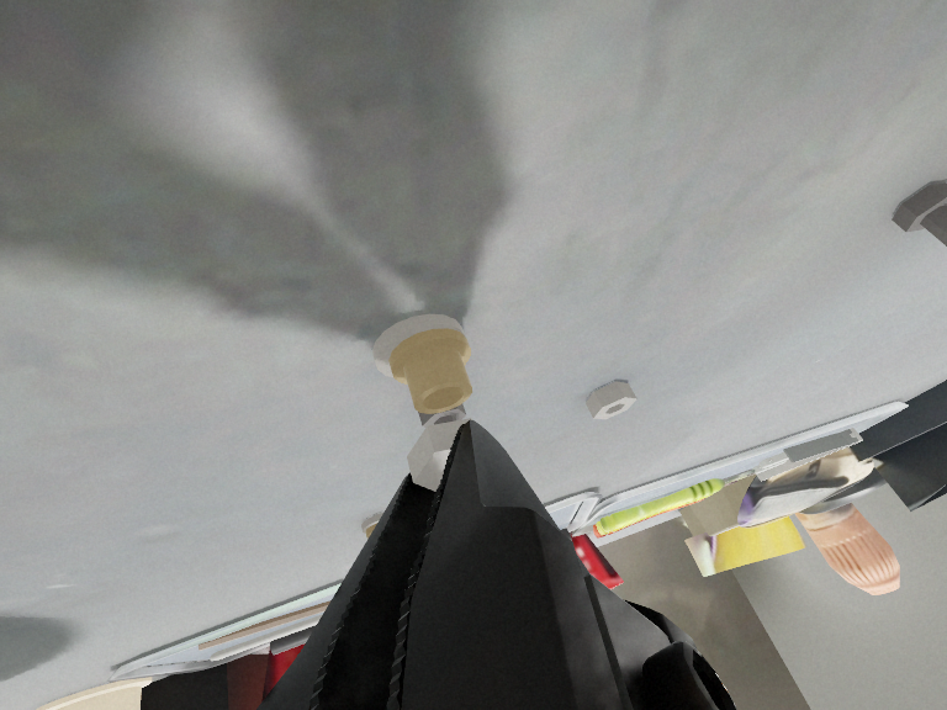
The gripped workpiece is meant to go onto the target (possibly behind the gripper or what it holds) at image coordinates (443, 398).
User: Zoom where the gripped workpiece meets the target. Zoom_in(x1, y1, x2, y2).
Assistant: zoom_in(360, 360, 530, 530)
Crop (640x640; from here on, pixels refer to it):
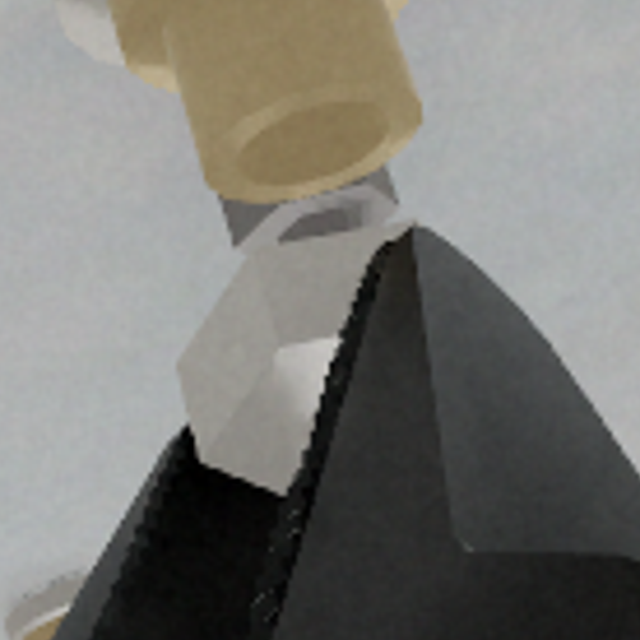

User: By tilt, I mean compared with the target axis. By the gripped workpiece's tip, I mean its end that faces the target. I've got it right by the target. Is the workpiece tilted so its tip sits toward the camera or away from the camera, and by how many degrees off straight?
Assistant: Tip away from the camera, 19°

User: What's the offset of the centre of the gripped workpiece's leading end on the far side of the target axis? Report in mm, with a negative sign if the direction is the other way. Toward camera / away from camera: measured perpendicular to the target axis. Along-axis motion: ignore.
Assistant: -0.5

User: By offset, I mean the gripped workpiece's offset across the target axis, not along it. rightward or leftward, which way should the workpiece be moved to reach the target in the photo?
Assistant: rightward
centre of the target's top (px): [314, 145]
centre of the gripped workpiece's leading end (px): [335, 331]
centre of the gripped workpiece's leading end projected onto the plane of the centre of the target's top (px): [278, 152]
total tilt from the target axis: 19°
